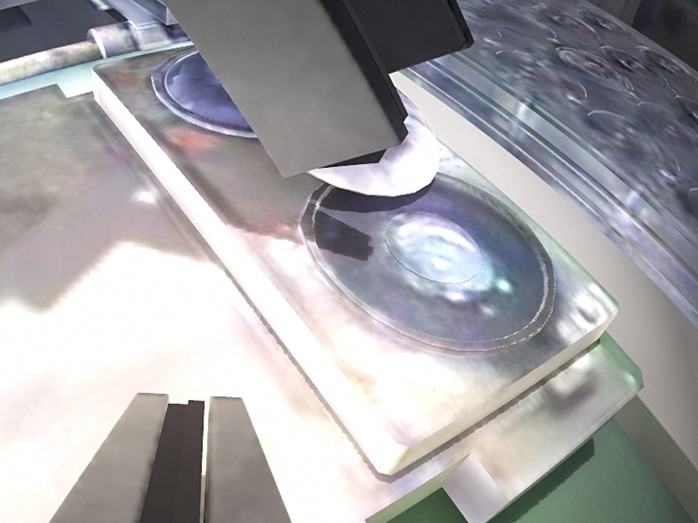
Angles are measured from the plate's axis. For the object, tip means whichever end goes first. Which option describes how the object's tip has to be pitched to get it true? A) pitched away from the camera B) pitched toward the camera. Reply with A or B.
B
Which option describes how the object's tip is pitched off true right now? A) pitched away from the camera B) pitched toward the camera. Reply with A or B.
A
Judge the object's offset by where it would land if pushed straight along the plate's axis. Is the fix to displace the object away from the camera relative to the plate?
No
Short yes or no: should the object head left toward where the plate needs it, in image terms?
Yes
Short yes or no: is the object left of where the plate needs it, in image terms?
No
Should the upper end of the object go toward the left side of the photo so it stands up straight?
Yes
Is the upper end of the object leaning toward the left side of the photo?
No
